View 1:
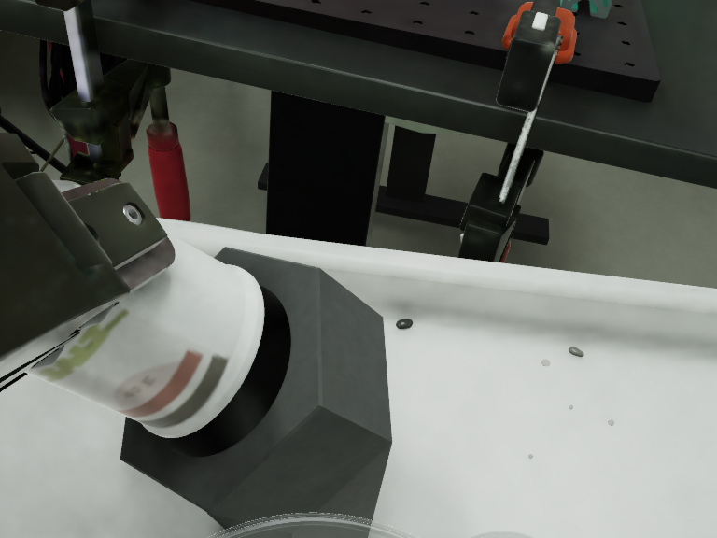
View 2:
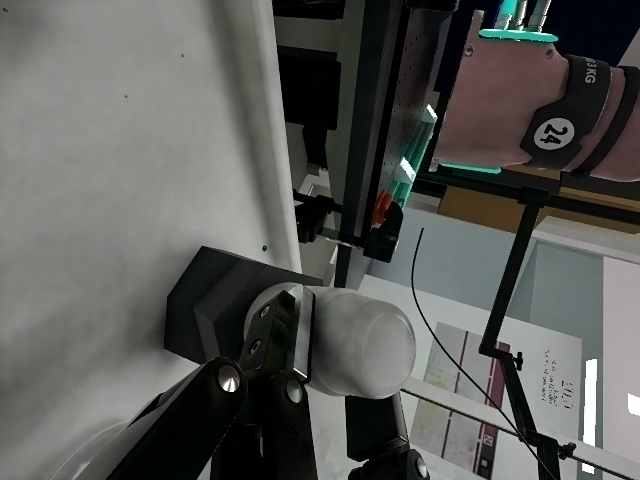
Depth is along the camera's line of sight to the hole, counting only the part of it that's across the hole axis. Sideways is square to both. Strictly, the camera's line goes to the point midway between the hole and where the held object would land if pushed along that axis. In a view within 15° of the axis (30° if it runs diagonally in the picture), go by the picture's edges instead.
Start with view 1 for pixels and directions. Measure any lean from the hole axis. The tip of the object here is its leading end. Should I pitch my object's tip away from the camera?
Yes.
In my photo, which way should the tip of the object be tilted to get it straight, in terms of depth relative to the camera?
Away from the camera
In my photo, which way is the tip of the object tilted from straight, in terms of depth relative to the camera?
Toward the camera
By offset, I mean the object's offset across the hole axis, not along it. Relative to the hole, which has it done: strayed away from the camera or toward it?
away
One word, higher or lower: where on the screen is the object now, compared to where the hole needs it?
higher
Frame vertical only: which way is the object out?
Toward the top
